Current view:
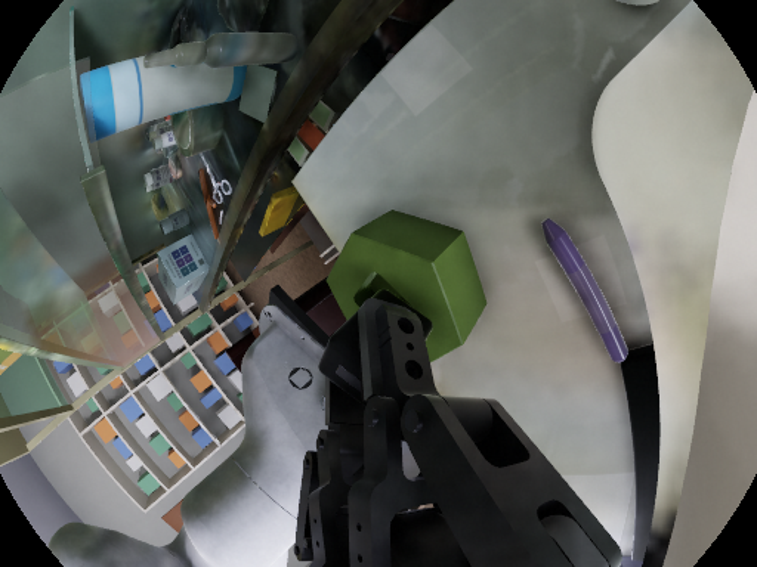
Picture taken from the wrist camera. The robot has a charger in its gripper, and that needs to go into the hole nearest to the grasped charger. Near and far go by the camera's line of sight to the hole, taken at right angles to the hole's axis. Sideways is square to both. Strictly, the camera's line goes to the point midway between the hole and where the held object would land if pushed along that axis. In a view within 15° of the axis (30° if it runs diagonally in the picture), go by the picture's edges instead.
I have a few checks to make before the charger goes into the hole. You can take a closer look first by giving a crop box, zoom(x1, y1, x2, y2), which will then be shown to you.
zoom(280, 210, 530, 460)
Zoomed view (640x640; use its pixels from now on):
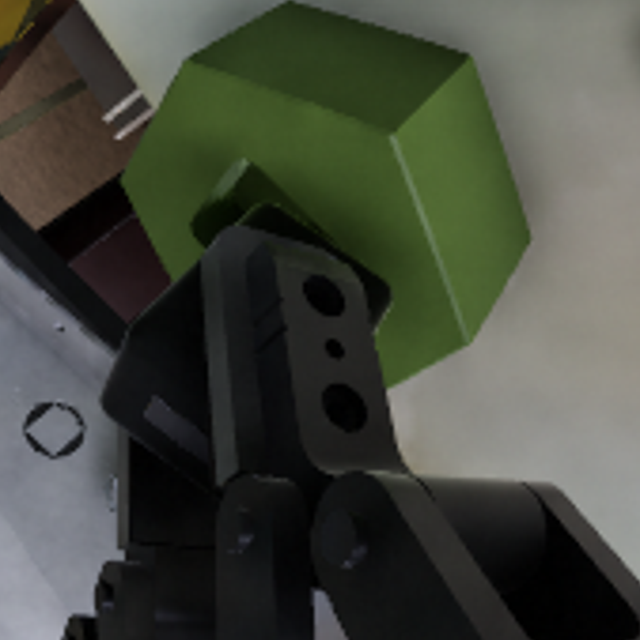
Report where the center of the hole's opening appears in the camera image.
(273, 255)
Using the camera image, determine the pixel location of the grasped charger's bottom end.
(306, 280)
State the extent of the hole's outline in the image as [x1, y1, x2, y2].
[184, 150, 378, 344]
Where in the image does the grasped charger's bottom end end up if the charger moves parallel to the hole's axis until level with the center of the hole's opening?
(323, 262)
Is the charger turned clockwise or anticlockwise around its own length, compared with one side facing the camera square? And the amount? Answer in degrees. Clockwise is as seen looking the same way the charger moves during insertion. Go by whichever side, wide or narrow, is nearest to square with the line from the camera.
anticlockwise, 3°
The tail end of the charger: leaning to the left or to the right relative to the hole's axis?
right
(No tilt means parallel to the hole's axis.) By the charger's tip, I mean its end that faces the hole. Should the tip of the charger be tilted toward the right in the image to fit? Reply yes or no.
yes
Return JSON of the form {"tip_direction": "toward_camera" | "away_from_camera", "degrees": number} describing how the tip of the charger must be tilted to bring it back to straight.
{"tip_direction": "toward_camera", "degrees": 10}
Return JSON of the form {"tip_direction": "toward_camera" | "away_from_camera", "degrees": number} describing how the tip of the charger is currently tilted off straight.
{"tip_direction": "away_from_camera", "degrees": 10}
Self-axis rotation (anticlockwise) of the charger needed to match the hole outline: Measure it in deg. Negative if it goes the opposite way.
-10
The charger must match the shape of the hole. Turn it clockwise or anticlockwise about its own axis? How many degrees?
clockwise, 10°
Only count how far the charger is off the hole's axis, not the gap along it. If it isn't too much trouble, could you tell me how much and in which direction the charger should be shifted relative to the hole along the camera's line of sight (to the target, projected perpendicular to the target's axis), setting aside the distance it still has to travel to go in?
8.5 mm away from the camera
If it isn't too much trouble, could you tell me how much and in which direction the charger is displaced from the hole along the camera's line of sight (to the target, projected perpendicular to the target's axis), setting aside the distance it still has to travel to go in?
8.5 mm toward the camera
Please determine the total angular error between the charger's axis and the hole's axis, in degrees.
11°
